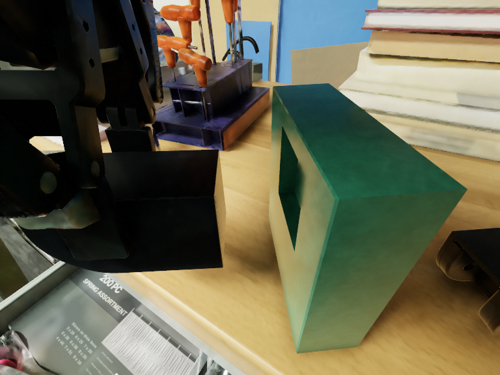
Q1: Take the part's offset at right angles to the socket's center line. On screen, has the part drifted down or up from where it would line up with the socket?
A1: Down

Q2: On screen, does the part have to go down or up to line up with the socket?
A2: Up

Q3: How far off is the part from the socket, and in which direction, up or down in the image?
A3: 7.1 mm down
